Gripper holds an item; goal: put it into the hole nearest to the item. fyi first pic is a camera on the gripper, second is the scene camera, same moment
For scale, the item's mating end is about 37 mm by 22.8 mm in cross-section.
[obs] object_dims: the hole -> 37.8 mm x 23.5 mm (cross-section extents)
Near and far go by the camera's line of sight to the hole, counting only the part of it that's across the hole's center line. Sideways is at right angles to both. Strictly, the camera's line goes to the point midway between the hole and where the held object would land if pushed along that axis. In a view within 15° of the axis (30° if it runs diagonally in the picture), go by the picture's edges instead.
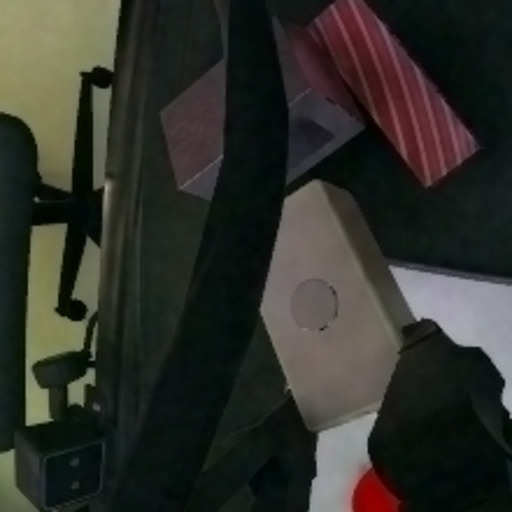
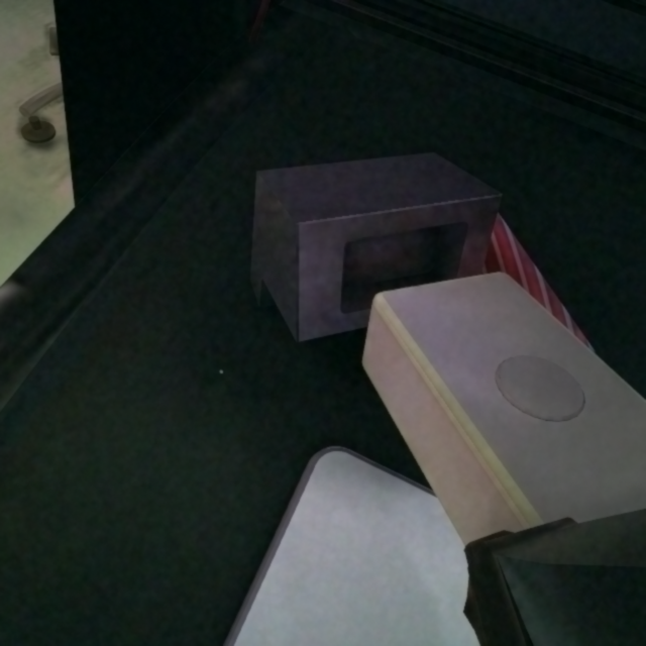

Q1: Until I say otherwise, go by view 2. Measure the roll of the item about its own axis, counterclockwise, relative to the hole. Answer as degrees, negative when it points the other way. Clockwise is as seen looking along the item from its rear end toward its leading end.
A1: -1
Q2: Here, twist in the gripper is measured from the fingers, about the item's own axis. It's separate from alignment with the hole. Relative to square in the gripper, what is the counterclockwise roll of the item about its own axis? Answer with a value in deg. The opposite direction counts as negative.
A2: -1
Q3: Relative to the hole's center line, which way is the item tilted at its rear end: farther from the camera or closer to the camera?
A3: Farther
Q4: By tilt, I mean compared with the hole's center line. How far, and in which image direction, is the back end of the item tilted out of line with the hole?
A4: 4° to the left
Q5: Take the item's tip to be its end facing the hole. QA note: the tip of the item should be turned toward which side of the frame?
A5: Left
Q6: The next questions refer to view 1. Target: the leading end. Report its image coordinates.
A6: [291, 210]
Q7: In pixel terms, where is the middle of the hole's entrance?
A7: [277, 156]
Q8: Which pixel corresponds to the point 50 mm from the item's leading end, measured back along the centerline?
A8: [349, 348]
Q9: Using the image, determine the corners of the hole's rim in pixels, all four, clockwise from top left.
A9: [216, 176], [300, 112], [337, 136], [258, 193]
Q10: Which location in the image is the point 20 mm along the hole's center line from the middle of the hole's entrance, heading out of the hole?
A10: [297, 203]
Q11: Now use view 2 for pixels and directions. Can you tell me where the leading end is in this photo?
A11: [430, 314]
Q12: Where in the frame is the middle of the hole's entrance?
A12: [404, 268]
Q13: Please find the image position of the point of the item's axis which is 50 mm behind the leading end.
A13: [566, 488]
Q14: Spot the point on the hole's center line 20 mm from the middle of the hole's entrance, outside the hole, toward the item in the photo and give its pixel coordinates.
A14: [442, 307]
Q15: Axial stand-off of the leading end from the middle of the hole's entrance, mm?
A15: 20.3 mm
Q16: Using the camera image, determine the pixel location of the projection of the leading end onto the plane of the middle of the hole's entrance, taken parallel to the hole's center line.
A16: [392, 273]
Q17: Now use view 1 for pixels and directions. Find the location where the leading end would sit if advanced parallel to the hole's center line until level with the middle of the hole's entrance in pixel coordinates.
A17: [272, 162]
